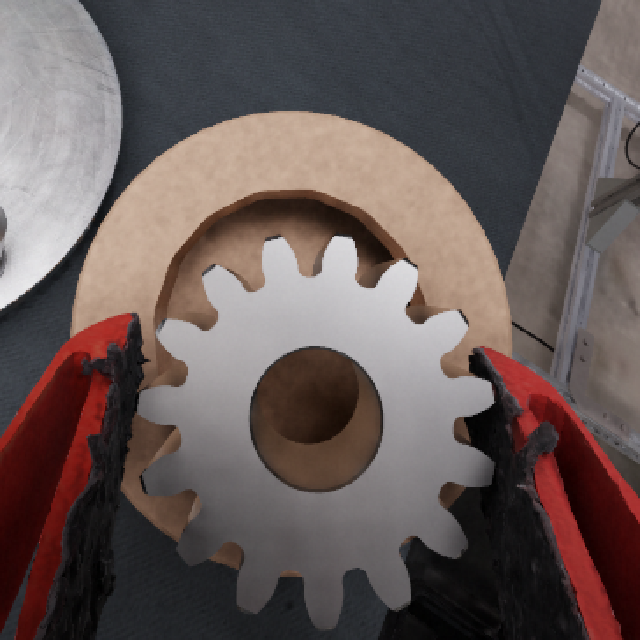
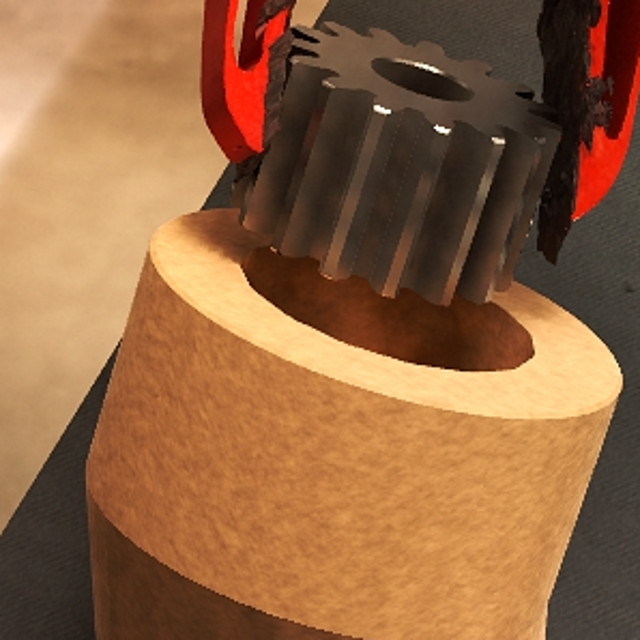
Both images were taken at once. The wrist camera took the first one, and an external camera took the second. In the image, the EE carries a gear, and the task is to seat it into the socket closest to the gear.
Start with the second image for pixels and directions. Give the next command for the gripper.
Shift the gear 5.4 mm right and 6.6 mm to the near side. Then push it straight in.
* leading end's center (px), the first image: [307, 388]
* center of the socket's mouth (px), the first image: [290, 327]
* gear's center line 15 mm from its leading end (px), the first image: [312, 403]
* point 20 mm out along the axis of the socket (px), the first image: [294, 338]
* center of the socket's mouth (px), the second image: [388, 305]
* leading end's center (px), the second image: [369, 242]
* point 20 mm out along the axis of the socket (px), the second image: [429, 177]
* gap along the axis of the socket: 6.1 mm
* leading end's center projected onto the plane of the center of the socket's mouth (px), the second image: [357, 280]
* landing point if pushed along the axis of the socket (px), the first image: [306, 382]
